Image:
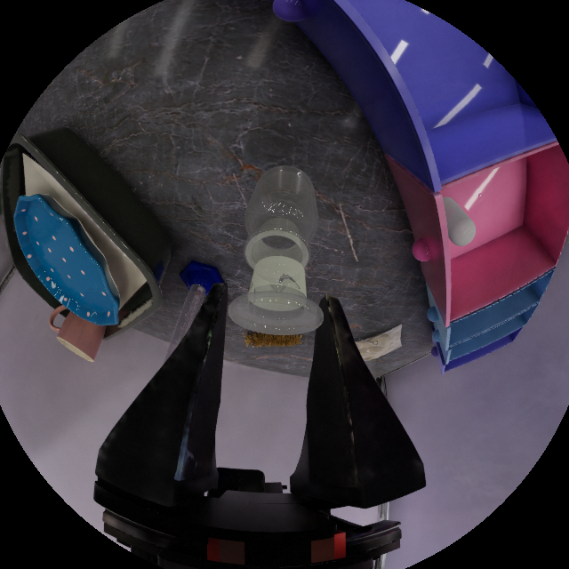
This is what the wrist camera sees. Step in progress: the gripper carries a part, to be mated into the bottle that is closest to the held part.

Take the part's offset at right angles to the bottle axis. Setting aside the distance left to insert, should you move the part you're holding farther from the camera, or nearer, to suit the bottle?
Farther
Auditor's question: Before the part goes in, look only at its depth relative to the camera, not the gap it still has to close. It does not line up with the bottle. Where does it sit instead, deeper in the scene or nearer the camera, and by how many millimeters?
Nearer the camera, 3 mm
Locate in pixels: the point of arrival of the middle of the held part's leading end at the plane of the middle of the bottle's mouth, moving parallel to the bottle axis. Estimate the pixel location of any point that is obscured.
(281, 252)
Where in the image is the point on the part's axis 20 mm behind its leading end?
(276, 312)
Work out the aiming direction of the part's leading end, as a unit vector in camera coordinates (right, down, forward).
[0.06, -0.86, 0.50]
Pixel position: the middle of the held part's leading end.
(279, 271)
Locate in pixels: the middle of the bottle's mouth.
(276, 256)
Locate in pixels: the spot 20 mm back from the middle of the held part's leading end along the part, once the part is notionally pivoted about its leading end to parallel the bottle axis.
(276, 308)
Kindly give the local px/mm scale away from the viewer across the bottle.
1.5
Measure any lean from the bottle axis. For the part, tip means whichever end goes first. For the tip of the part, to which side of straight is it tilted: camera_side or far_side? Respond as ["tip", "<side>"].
["tip", "camera_side"]
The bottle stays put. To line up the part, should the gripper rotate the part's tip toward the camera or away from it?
Rotate the tip 11° away from the camera.
